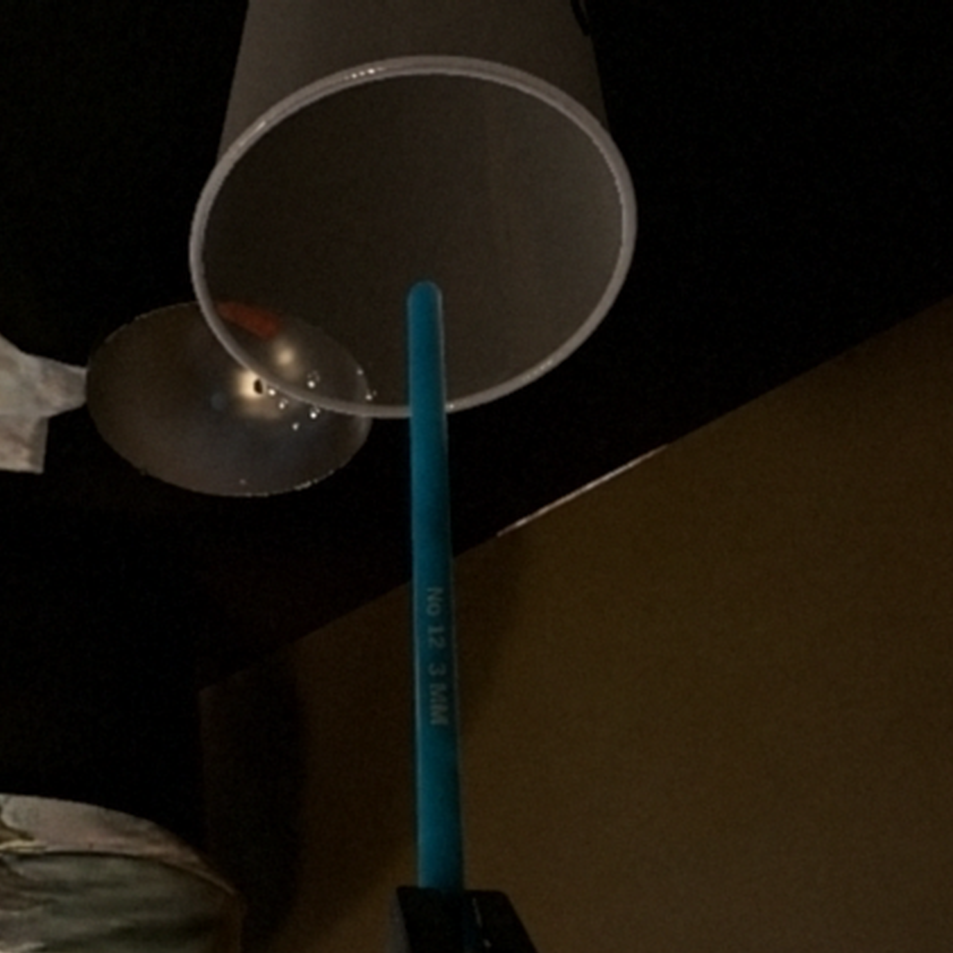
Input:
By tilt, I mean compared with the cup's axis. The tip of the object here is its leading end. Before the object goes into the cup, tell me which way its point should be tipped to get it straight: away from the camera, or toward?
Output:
Toward
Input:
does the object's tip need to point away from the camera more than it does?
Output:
no
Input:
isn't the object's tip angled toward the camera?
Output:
no
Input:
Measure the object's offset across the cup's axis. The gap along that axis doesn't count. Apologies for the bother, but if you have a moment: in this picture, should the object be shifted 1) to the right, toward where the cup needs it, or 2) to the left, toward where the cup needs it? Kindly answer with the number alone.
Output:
2
